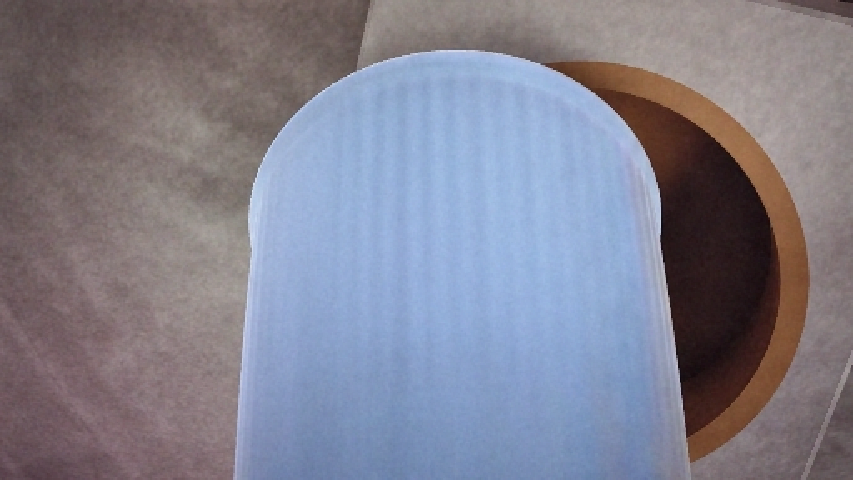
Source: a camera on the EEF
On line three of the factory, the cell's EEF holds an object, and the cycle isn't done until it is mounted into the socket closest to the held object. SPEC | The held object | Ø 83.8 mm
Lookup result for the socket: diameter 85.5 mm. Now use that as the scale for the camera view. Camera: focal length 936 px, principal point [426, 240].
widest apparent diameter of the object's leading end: 410 px
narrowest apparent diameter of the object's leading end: 335 px
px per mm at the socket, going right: 4.5

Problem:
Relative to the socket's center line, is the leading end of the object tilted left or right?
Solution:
left

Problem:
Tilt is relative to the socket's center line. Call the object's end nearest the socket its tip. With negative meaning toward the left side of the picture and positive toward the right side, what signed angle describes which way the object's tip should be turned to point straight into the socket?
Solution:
+15°
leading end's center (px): [454, 237]
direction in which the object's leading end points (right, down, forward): [0.01, -0.59, 0.81]

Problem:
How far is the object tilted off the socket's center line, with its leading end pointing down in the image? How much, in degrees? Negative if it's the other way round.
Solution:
-23

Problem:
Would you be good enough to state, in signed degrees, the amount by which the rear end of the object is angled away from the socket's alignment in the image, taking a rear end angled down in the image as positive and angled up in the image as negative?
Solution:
+23°

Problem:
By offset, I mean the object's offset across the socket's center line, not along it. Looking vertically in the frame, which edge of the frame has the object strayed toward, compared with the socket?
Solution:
The top edge

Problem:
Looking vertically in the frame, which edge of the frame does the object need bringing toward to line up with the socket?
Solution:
The bottom edge
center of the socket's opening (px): [575, 281]
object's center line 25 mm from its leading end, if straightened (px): [417, 266]
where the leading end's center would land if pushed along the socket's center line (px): [478, 218]
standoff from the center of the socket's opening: 20.9 mm
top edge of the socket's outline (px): [582, 87]
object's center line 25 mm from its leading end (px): [456, 316]

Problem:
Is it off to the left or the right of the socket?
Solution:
left

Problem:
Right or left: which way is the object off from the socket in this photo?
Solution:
It's off to the left.
